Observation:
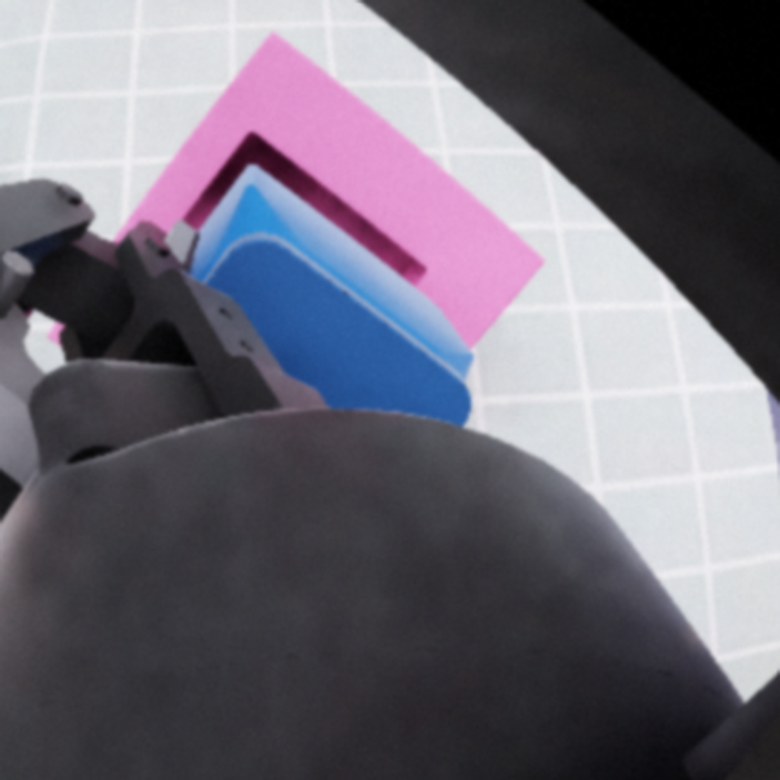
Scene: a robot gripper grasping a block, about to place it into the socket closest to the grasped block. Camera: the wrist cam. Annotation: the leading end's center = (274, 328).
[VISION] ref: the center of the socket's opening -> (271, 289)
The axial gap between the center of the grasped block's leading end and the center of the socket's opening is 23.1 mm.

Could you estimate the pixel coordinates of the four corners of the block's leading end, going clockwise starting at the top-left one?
(251, 161), (439, 306), (295, 473), (111, 350)

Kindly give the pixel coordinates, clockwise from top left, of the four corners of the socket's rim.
(251, 129), (428, 269), (290, 433), (114, 311)

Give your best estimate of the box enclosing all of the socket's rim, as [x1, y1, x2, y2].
[114, 129, 428, 433]

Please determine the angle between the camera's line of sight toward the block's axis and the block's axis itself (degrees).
19

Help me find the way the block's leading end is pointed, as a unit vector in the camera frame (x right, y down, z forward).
[-0.04, -0.36, 0.93]

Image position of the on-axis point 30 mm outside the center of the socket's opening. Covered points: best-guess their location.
(277, 321)

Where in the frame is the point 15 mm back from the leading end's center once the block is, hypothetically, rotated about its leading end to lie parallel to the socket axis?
(277, 347)

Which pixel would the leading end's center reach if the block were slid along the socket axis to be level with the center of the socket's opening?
(270, 303)

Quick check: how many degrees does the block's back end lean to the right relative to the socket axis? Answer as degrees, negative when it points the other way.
-1

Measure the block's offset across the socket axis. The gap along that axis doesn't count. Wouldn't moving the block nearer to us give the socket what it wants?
Yes

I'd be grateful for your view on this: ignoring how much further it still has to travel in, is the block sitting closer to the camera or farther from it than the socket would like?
farther

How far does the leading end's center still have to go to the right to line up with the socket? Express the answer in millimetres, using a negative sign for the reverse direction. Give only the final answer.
0.9

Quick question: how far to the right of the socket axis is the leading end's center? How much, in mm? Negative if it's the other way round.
-0.9

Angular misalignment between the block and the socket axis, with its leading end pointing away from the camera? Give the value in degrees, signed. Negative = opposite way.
0
